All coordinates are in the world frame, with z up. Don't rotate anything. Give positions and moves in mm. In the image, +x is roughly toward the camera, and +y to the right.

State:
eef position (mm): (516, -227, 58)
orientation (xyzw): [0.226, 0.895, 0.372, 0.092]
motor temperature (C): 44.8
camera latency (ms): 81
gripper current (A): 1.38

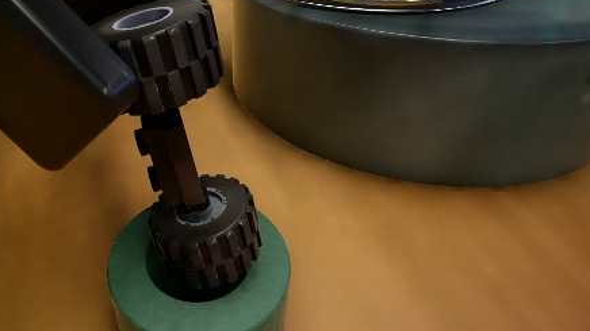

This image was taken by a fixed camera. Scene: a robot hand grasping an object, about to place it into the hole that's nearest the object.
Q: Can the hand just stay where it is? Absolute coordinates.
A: (516, -227, 58)
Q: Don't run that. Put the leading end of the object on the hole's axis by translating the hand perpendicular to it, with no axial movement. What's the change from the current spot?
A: (-1, -3, 0)
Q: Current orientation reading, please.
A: [0.226, 0.895, 0.372, 0.092]
